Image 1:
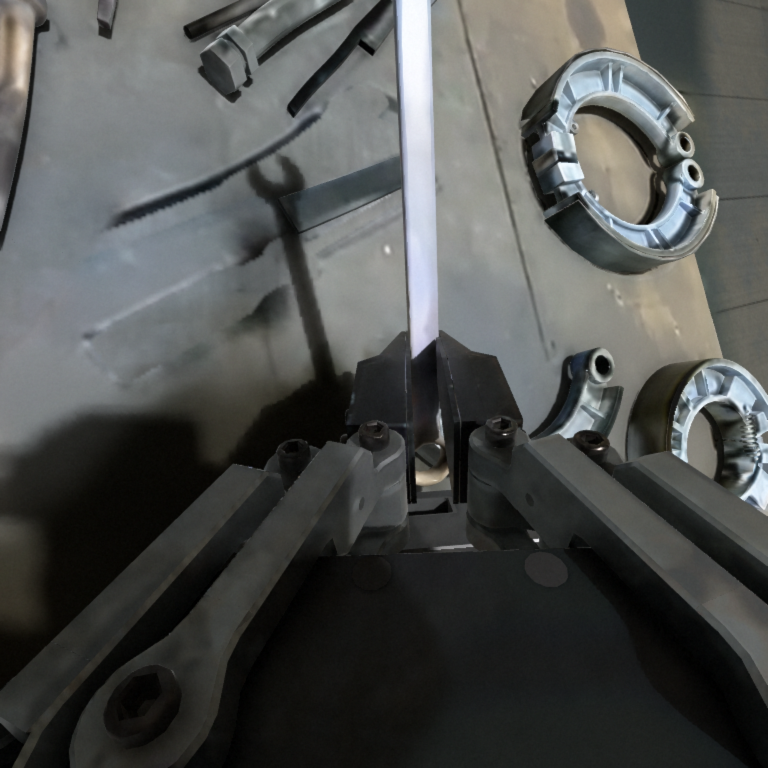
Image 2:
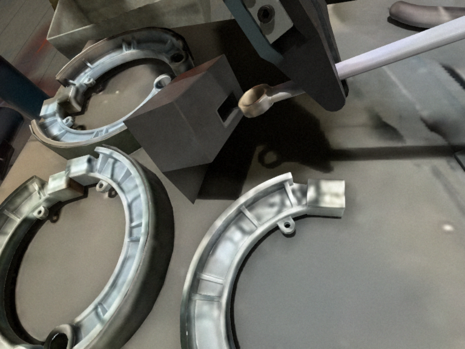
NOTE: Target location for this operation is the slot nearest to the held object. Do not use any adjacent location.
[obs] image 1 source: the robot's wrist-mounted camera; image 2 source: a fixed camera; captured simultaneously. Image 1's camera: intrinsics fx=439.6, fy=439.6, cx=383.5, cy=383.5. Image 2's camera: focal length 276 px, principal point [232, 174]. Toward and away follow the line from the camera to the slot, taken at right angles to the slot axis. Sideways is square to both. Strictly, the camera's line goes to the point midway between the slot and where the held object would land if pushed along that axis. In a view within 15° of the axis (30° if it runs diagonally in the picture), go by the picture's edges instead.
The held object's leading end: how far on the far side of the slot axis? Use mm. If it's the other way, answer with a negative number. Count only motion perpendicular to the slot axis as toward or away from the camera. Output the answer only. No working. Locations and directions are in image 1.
0.0
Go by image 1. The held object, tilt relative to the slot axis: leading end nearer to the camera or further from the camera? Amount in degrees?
further, 1°
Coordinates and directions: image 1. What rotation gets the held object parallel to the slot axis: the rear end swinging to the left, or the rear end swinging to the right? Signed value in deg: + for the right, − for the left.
0
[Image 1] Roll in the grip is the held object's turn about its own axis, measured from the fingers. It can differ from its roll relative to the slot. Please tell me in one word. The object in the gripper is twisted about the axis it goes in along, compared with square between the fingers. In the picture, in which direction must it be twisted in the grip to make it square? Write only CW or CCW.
CW
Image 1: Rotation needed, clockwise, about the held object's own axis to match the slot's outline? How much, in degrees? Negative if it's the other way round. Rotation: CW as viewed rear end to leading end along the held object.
11
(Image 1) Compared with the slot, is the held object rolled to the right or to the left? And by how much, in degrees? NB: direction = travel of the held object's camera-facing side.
right, 11°
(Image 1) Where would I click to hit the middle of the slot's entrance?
[418, 506]
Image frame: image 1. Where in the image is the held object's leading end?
[426, 481]
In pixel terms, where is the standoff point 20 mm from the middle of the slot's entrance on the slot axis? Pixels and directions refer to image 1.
[416, 448]
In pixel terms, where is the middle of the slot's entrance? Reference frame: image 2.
[229, 108]
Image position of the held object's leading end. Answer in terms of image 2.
[241, 105]
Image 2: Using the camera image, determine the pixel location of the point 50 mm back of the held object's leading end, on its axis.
[352, 66]
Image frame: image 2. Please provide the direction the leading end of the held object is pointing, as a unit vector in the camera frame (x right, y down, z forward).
[-0.80, 0.14, 0.58]
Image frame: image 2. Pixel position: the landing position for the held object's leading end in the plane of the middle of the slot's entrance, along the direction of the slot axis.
[227, 110]
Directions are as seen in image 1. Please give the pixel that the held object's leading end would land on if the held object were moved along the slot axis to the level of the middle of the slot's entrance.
[426, 506]
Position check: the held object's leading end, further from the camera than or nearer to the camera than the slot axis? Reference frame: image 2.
nearer
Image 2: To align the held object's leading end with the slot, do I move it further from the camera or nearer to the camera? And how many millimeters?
further, 2.5 mm
